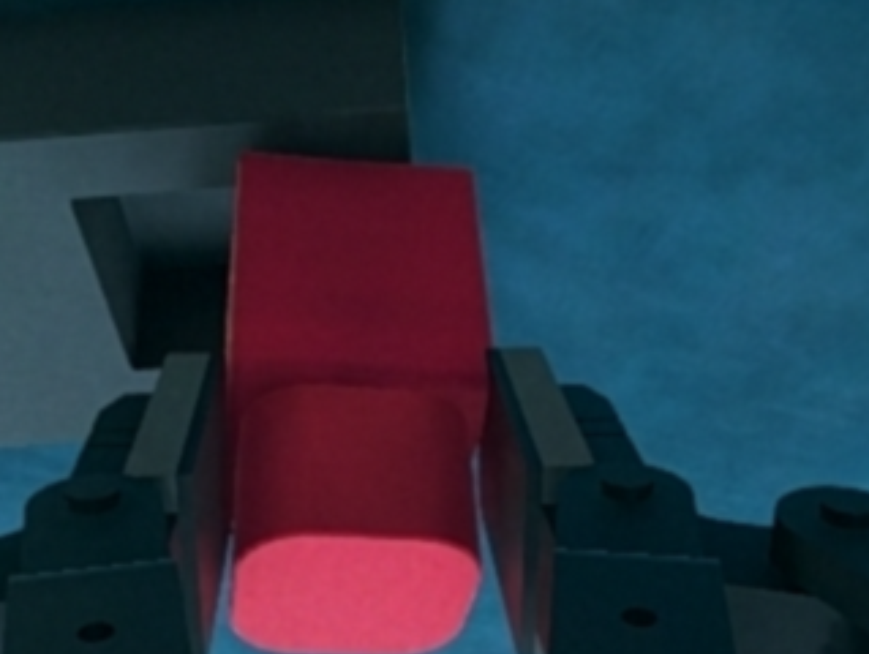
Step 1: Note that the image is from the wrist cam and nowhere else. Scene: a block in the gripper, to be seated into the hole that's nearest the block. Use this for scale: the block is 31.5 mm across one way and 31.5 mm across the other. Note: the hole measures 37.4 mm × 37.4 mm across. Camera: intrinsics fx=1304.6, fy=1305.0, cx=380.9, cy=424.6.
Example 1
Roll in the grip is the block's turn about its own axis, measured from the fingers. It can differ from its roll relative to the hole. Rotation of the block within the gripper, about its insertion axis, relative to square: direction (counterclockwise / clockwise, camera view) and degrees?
clockwise, 8°

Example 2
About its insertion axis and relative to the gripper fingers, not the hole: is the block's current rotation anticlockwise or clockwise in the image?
clockwise

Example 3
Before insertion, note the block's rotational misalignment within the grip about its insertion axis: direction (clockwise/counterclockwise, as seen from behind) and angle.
Clockwise, 8°

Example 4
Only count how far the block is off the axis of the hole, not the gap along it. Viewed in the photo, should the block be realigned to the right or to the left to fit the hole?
Left

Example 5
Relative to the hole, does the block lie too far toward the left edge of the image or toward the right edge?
It lies too far toward the right edge.

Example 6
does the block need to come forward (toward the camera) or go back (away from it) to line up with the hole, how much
back, 9 mm

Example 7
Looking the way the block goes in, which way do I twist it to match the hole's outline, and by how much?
Counterclockwise, 13°

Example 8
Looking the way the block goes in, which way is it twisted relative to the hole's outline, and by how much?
Clockwise, 13°
